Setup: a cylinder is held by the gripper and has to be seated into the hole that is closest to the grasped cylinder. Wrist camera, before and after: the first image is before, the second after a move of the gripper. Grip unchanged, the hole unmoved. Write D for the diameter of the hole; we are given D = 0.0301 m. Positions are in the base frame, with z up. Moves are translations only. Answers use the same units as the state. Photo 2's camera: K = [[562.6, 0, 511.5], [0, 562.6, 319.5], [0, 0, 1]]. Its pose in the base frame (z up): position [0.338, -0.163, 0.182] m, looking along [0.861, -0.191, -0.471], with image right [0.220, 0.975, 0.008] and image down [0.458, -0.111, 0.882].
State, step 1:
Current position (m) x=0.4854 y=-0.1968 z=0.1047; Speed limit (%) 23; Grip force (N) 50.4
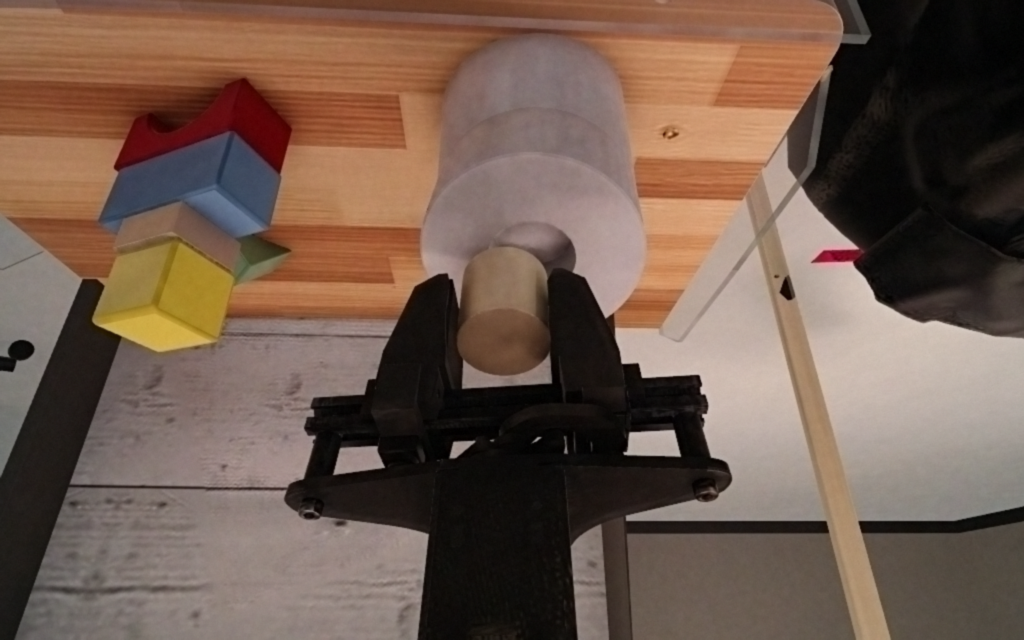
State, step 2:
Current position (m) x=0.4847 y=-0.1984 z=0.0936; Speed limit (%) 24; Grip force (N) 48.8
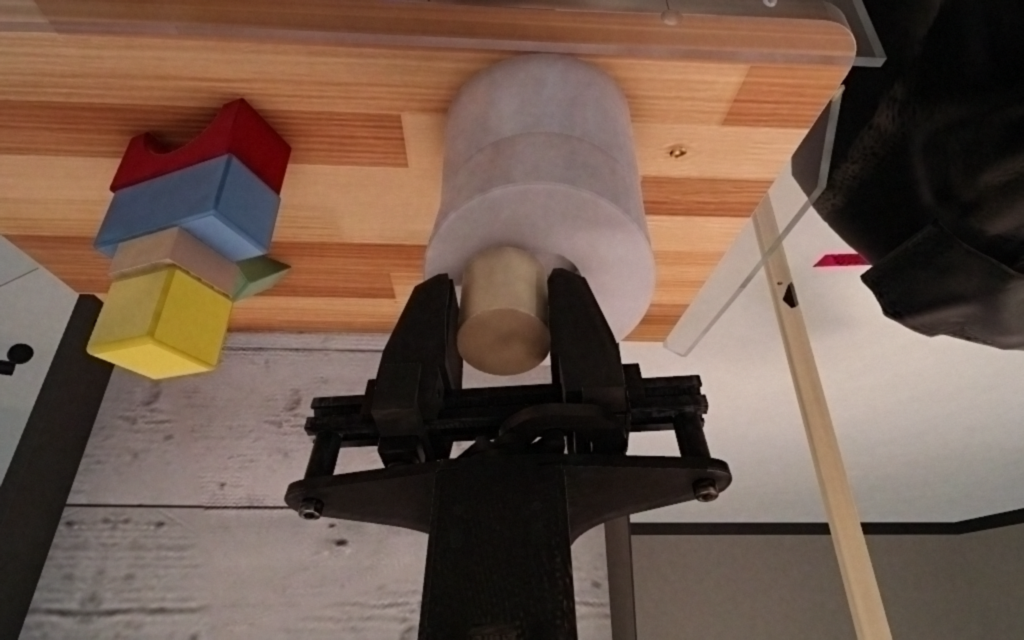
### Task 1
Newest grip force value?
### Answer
48.8 N

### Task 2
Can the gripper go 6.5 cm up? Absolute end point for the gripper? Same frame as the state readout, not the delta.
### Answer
x=0.4847 y=-0.1984 z=0.1586

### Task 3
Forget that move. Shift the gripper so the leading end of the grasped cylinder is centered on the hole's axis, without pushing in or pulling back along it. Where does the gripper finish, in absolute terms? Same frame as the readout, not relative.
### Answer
x=0.4896 y=-0.1886 z=0.0954
